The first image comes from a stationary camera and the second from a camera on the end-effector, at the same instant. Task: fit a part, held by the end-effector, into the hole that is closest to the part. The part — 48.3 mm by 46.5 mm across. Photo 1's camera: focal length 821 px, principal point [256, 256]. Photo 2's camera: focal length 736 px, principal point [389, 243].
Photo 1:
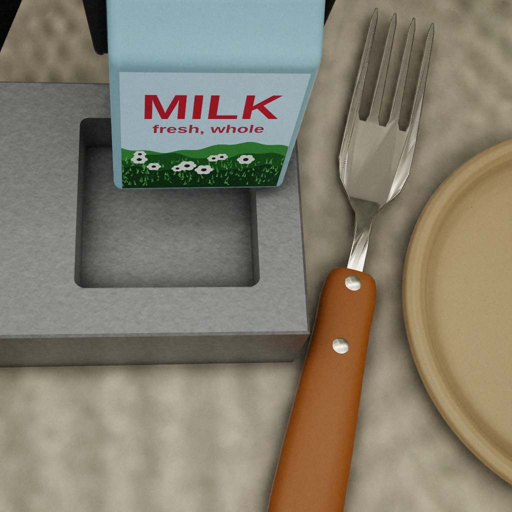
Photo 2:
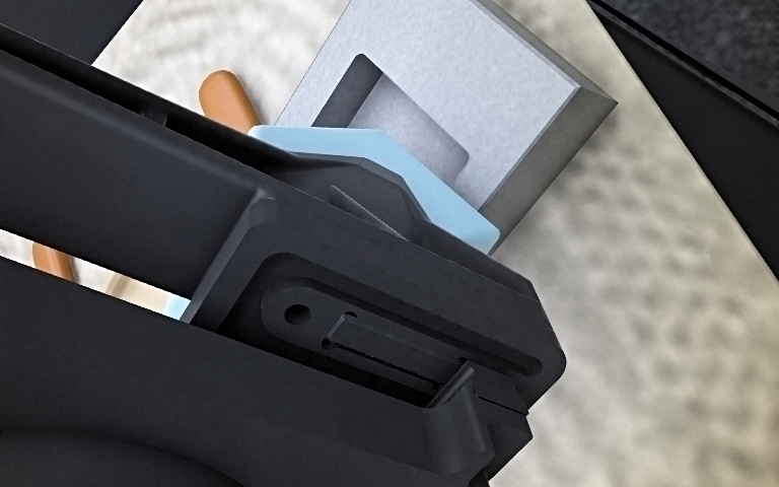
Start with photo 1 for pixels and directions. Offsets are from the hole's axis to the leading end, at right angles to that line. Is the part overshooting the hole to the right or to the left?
right
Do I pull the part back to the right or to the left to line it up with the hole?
left
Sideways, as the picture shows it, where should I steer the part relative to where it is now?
Further left
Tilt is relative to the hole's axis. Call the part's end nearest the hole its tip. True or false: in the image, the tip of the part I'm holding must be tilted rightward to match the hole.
True
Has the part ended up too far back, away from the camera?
Yes
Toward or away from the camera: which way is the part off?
Away from the camera
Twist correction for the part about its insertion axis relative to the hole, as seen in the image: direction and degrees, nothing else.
clockwise 2°
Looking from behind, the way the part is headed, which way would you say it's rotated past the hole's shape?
Counterclockwise.
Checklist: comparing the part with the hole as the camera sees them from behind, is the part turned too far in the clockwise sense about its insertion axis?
No
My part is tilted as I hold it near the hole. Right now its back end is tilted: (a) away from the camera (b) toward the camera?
a
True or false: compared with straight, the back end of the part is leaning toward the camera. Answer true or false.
false
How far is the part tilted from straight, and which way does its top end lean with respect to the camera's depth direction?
5 degrees, top end away from the camera
